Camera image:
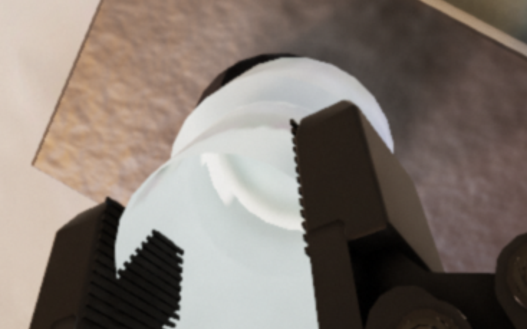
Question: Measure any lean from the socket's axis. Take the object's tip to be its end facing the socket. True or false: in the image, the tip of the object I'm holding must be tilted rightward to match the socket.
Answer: False
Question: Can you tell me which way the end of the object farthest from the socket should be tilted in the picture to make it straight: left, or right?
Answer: Right
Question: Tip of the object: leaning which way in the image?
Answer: Right
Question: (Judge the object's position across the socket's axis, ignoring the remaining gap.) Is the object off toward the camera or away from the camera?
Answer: toward the camera
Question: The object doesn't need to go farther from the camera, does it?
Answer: Yes, it does.
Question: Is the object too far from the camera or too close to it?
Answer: Too close to the camera, by 3 mm.
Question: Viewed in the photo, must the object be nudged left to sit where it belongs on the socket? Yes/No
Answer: Yes
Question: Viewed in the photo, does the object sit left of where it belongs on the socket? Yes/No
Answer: No
